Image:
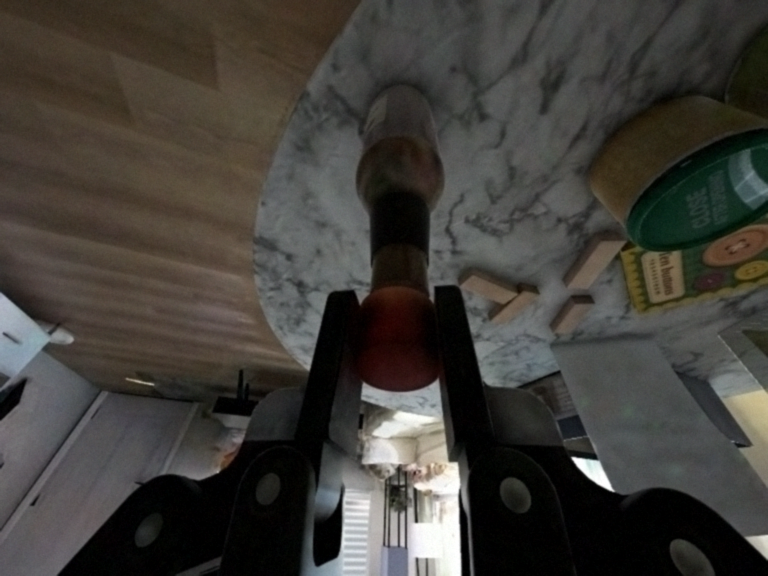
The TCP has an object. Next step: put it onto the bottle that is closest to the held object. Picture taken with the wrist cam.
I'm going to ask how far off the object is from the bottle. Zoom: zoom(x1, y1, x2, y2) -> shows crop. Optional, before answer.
zoom(290, 220, 470, 400)
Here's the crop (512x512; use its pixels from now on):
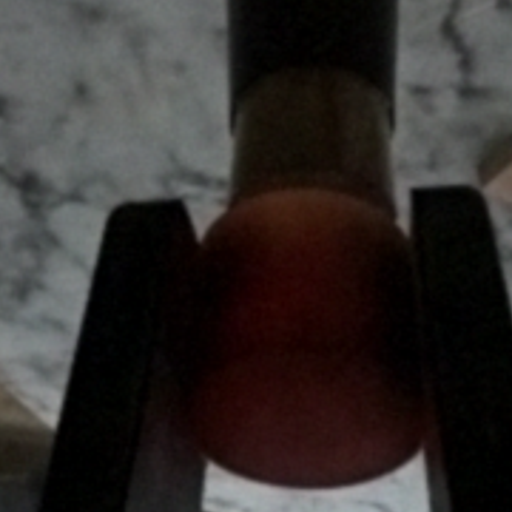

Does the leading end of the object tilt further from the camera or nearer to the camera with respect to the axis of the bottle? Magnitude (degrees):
9° further

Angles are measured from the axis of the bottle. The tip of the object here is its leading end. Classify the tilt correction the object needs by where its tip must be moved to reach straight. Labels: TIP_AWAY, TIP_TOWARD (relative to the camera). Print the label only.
TIP_TOWARD

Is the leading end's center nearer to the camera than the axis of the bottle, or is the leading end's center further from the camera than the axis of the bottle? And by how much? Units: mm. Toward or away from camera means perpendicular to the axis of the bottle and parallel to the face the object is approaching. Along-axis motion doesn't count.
3.1 mm nearer

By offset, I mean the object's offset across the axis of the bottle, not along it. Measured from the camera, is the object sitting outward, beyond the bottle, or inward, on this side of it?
Inward

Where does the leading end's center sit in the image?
(305, 273)

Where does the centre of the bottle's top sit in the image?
(311, 226)

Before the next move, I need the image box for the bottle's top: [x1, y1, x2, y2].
[225, 168, 397, 274]

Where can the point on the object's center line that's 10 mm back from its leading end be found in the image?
(301, 344)

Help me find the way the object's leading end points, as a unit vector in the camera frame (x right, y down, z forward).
[0.07, -0.65, 0.76]

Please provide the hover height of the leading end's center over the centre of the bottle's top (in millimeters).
9.1

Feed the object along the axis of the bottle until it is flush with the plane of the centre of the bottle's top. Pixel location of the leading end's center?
(305, 210)
